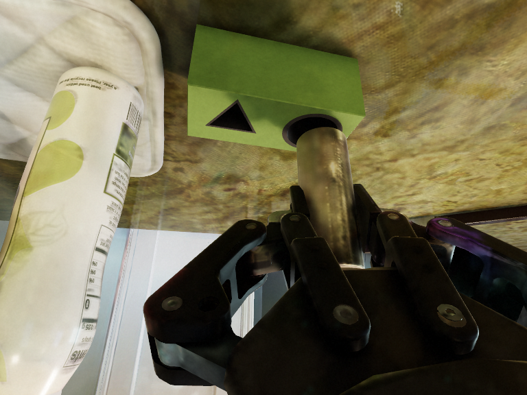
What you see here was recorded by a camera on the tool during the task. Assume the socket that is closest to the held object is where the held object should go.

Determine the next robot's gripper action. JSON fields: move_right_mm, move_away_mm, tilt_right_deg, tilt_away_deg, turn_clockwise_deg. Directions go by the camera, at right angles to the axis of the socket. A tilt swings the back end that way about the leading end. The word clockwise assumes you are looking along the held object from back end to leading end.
{"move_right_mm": -5.2, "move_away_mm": 0.1, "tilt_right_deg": -1, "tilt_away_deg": 4, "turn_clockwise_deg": 0}
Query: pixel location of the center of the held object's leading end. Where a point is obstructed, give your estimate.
x=321, y=142
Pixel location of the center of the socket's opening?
x=311, y=133
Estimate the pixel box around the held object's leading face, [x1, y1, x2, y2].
[296, 126, 346, 157]
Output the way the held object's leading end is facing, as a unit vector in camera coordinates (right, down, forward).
[0.01, -0.88, 0.47]
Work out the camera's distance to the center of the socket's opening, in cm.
19.4 cm
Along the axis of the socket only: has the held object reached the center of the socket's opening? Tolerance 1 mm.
no
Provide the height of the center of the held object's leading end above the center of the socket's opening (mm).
7.8 mm
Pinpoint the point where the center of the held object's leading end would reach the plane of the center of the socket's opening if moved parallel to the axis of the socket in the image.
x=320, y=132
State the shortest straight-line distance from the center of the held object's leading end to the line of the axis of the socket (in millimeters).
5.2 mm
